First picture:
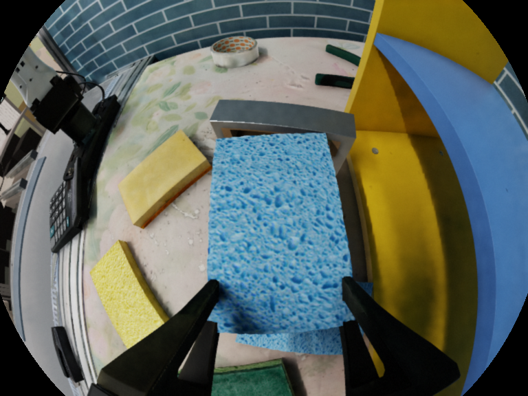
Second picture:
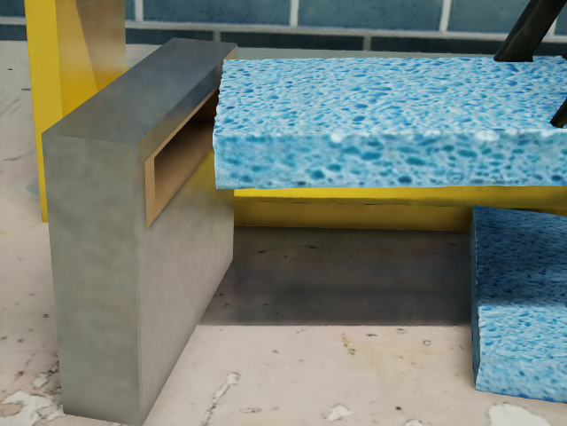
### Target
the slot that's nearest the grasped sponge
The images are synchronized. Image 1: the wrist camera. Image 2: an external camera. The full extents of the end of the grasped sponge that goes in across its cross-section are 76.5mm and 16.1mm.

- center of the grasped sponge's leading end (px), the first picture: (270, 140)
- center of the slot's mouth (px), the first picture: (279, 140)
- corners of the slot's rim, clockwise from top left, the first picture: (229, 129), (331, 141), (326, 154), (234, 142)
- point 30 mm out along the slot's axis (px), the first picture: (272, 174)
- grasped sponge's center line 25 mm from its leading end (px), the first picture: (273, 170)
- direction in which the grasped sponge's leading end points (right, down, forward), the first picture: [-0.04, -0.92, 0.39]
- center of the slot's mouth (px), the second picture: (194, 138)
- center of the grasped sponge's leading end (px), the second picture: (217, 116)
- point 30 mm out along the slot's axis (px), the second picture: (287, 149)
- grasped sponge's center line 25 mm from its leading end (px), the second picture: (299, 115)
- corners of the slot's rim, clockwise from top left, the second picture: (226, 79), (225, 125), (155, 213), (154, 156)
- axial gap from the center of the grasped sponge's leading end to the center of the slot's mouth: 9 mm
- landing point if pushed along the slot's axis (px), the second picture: (190, 113)
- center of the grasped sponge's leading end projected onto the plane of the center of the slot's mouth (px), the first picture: (272, 131)
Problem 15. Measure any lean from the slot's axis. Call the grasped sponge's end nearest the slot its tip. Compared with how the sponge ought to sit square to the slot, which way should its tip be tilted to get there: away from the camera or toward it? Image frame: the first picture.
Toward it
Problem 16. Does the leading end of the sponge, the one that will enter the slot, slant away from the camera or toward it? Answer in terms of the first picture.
away
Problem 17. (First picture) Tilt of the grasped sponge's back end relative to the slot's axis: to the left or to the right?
right
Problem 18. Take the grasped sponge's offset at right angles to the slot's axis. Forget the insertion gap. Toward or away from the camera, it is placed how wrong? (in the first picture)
Too much toward the camera
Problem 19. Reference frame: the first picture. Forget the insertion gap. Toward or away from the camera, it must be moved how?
Away from the camera
